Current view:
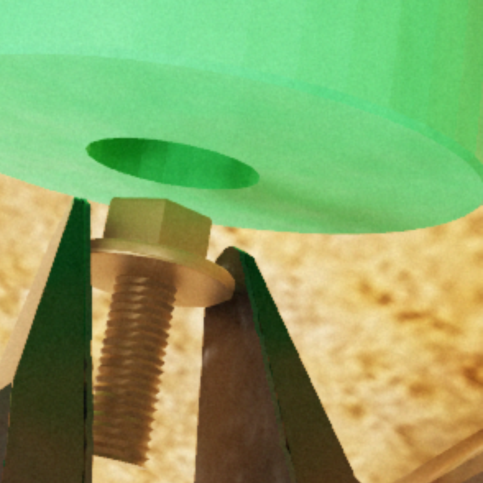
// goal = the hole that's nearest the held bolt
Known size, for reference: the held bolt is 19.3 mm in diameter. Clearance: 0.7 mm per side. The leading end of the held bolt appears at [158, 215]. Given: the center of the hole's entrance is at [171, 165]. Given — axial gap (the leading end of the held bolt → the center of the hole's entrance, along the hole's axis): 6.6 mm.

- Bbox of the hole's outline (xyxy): [85, 138, 260, 189]
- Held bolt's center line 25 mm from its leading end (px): [117, 436]
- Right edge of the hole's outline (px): [259, 181]
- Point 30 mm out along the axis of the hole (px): [125, 423]
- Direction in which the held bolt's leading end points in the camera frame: [0.21, -0.90, 0.37]
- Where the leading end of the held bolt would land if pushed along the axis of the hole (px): [167, 161]
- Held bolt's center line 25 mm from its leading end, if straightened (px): [118, 437]
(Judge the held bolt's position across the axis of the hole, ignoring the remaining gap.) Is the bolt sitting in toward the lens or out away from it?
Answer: in
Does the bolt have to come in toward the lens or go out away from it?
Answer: out
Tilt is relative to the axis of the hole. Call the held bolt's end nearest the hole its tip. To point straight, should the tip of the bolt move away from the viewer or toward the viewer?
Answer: toward
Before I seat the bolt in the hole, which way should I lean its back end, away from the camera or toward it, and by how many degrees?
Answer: Away from the camera, by 9 degrees.
